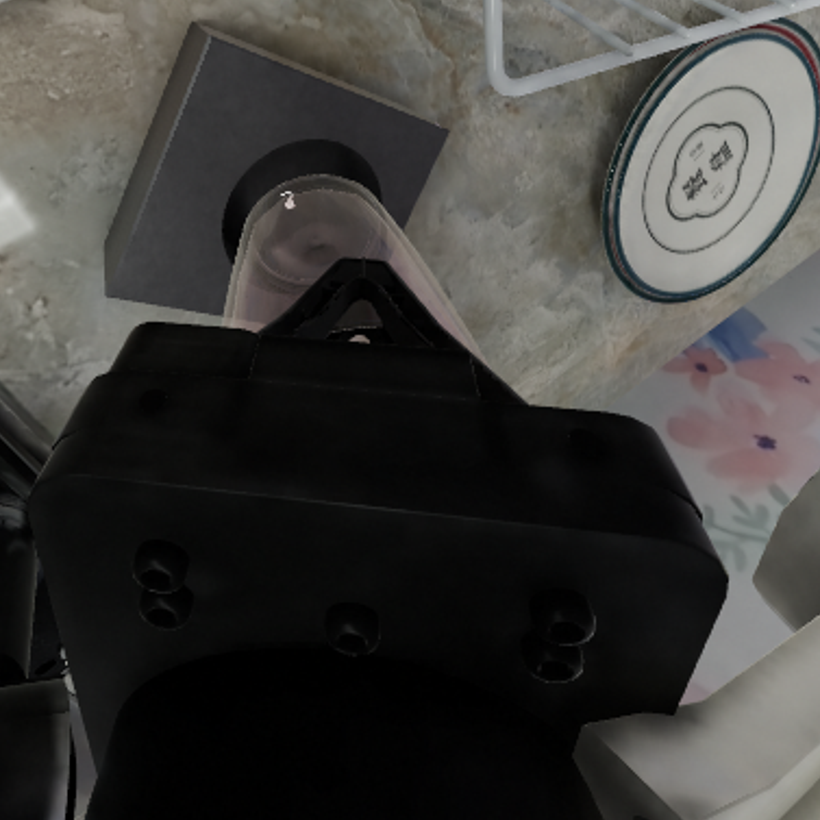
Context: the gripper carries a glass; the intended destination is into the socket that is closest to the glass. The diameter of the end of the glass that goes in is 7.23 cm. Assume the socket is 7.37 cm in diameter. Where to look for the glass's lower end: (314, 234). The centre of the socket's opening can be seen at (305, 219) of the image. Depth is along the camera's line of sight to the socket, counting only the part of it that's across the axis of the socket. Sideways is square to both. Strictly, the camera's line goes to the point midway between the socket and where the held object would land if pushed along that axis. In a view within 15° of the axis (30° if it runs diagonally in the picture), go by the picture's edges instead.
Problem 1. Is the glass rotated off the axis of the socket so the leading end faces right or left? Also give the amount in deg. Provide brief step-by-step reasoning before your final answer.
Leading end at (314, 234)
50 mm back along its center line: (333, 323)
If it were straight, that would be at (365, 301)
The difference has a component of 39.1 px left
At about 2.91 px/mm, that's 39.1 / 2.91 = 13.4 mm
Its back end leans asin(13.4 / 50) = 16° that way, so its leading end points right
=> right, 16°

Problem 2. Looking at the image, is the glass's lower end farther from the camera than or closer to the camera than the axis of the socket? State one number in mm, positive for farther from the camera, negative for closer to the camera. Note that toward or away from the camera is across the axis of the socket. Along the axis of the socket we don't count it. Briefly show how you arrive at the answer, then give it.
Leading end at (314, 234), socket at (305, 219)
Gap along the axis ≈ 7.6 mm
Pushed straight in, it lands at (308, 226)
Its miss has a component of 7.1 px farther from the camera
Scale that way ≈ 1.92 px/mm
Offset = 7.1 / 1.92 = 3.7 mm
=> 3.7
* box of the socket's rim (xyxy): [222, 139, 381, 294]
